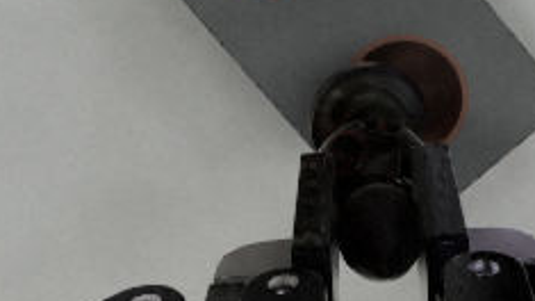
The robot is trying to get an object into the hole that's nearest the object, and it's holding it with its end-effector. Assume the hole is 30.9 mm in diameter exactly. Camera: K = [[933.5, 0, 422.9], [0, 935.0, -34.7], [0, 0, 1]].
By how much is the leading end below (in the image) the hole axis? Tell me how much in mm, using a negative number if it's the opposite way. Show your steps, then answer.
Leading end at [368, 117], hole at [403, 98]
Gap along the axis ≈ 4.4 mm
Pushed straight in, it lands at [368, 113]
Its miss has a component of 14.2 px down in the image
Scale that way ≈ 3.76 px/mm
Offset = 14.2 / 3.76 = 3.8 mm
Answer: 3.8
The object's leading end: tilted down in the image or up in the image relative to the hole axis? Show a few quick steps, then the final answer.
Leading end at [368, 117]
50 mm back along its center line: [371, 190]
If it were straight, that would be at [369, 178]
The difference has a component of 12.3 px down in the image
At about 4.79 px/mm, that's 12.3 / 4.79 = 2.6 mm
Its rear end leans asin(2.6 / 50) = 3° that way, so its leading end points up in the image
Answer: Up
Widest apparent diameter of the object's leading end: 118 px
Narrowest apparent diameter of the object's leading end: 113 px
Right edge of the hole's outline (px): [462, 98]
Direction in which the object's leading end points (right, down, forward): [-0.07, -0.14, 0.99]
